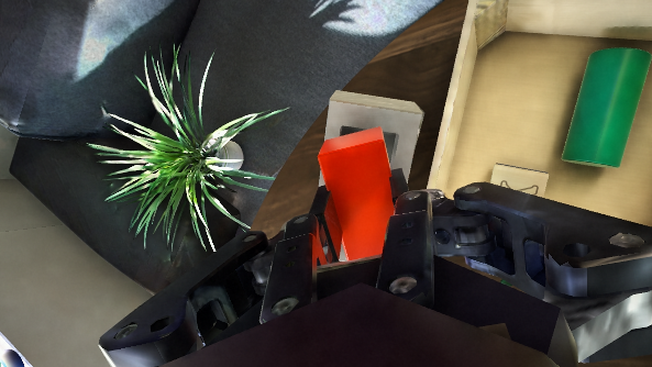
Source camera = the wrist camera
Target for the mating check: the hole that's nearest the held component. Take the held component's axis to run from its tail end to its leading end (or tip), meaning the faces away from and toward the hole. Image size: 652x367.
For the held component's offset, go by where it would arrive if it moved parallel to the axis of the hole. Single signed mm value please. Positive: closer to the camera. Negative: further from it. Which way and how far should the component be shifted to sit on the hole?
-1.9
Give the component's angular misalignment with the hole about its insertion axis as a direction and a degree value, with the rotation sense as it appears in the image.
anticlockwise 23 deg
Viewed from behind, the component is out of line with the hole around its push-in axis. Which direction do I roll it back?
Clockwise
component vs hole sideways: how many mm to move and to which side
3.0 mm, left
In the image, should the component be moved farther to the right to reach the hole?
No
